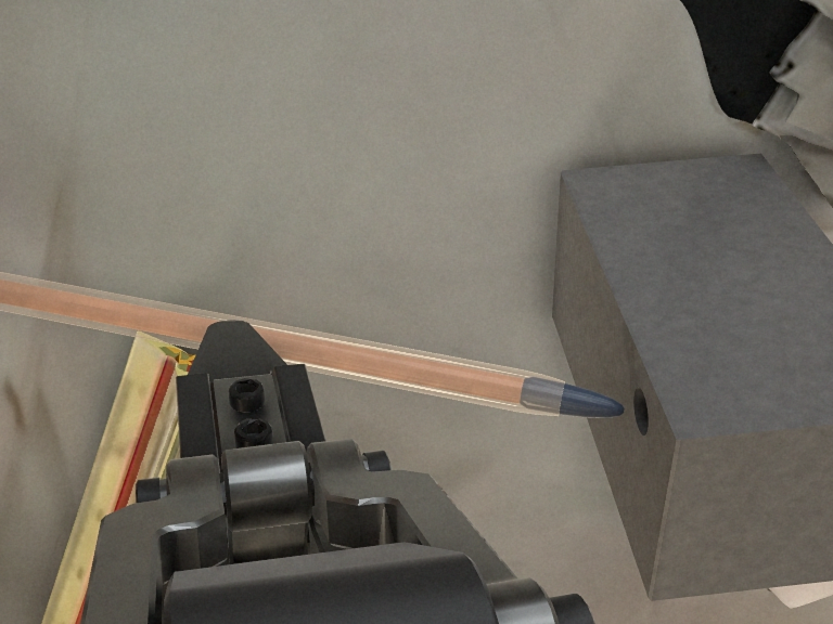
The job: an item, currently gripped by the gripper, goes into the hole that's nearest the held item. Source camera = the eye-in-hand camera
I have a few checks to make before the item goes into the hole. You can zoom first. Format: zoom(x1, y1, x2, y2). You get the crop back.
zoom(470, 310, 710, 550)
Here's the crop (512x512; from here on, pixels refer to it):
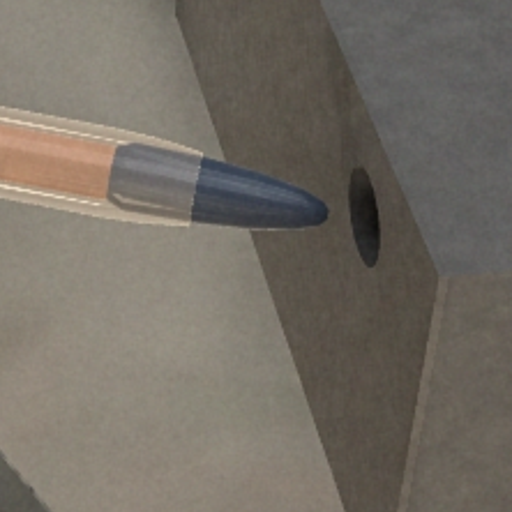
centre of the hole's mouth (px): (364, 216)
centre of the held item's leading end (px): (328, 214)
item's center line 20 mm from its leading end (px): (94, 170)
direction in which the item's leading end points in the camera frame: [0.97, 0.17, -0.19]
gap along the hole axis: 2.2 mm
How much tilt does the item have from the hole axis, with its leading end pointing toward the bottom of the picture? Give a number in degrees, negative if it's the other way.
17
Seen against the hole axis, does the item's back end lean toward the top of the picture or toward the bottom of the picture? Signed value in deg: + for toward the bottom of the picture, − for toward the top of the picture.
-17
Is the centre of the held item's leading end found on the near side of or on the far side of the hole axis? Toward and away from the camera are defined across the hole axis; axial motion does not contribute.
far side
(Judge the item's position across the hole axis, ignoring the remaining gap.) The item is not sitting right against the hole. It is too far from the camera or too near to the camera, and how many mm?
Too far from the camera, by 3.0 mm.
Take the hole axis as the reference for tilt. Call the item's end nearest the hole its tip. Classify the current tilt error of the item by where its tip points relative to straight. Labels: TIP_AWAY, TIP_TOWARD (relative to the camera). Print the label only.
TIP_TOWARD
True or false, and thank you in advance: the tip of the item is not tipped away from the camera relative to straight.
True
